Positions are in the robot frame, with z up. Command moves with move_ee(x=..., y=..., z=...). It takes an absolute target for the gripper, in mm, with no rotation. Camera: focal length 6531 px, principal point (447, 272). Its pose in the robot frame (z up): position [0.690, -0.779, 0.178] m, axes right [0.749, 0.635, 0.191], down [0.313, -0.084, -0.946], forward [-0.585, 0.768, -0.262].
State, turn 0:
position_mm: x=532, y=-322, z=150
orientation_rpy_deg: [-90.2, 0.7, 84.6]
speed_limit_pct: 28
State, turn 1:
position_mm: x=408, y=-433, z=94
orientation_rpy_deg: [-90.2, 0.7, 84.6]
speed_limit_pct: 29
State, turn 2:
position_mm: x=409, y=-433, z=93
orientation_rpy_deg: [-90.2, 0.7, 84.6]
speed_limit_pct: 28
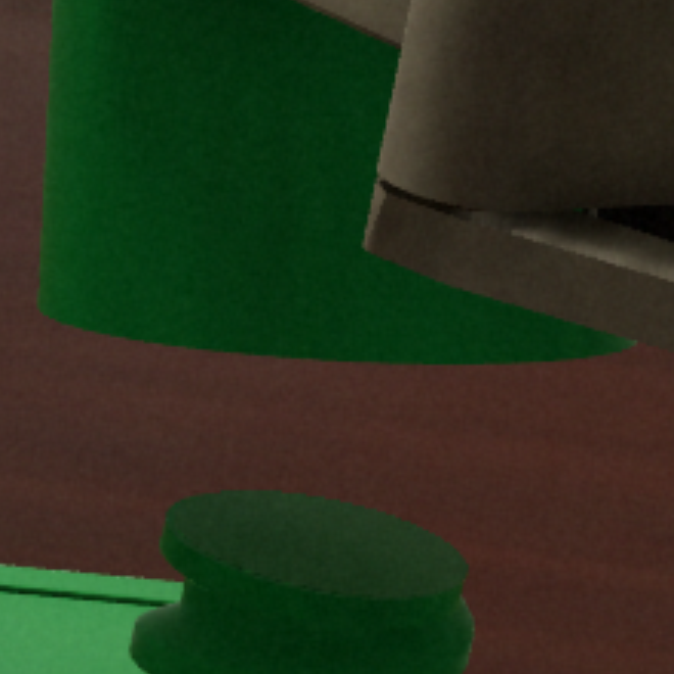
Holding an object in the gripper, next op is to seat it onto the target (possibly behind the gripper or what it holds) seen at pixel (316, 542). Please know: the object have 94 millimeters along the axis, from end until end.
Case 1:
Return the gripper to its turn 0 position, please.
move_ee(x=532, y=-322, z=150)
